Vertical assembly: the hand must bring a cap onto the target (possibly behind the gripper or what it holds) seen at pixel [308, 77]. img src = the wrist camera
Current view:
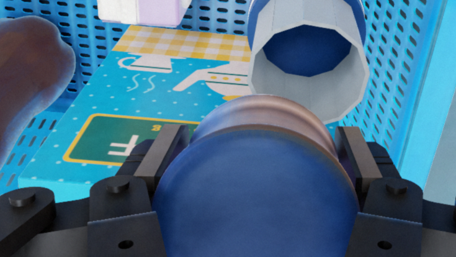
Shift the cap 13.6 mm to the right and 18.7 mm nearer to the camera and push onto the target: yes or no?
No. Tilt the cap's rear end 17° further from the camera, pivoting on its leading end. Then make that move, and push it straight on.
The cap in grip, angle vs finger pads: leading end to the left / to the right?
Right
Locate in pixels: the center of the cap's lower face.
(262, 168)
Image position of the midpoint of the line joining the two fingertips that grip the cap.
(261, 159)
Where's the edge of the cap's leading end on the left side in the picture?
(185, 166)
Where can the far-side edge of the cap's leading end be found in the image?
(260, 238)
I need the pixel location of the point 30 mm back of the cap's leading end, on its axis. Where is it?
(256, 215)
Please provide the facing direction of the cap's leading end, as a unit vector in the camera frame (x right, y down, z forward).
[-0.01, -0.21, 0.98]
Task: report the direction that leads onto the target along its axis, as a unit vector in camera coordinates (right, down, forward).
[0.02, -0.48, 0.88]
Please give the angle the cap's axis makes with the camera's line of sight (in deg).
22°
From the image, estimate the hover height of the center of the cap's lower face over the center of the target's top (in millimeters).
25.0 mm
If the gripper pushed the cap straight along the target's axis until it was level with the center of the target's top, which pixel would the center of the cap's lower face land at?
(266, 122)
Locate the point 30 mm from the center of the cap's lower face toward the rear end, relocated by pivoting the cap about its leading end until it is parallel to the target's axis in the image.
(254, 244)
